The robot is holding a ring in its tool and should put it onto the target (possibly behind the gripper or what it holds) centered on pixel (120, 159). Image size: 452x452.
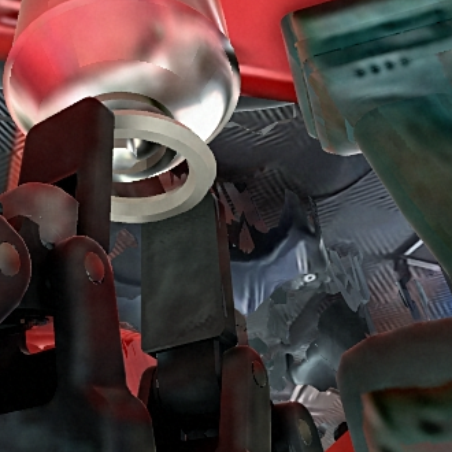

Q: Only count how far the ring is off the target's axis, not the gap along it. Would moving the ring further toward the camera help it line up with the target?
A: No

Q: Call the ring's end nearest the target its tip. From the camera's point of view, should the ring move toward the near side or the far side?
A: Toward the far side.

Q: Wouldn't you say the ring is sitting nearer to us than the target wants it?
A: Yes

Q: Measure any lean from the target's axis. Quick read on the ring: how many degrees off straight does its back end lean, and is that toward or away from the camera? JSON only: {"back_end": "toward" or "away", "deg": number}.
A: {"back_end": "away", "deg": 6}

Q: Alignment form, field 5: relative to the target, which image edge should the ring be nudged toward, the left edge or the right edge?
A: Left edge

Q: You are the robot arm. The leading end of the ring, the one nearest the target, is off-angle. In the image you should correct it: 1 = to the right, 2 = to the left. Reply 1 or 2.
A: 2
